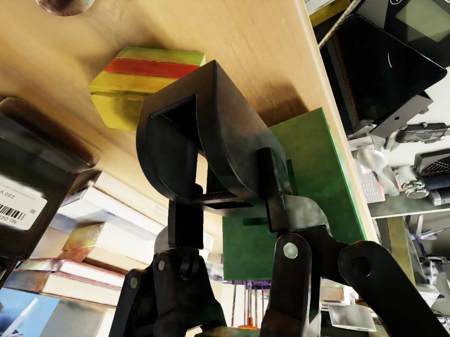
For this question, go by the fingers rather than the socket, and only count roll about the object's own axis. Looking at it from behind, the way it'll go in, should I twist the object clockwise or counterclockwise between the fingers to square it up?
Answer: counterclockwise
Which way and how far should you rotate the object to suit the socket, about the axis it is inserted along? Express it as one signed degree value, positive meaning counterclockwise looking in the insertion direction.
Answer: +3.1°
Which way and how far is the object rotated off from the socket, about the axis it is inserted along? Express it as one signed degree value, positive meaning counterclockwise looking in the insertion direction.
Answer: -3.1°
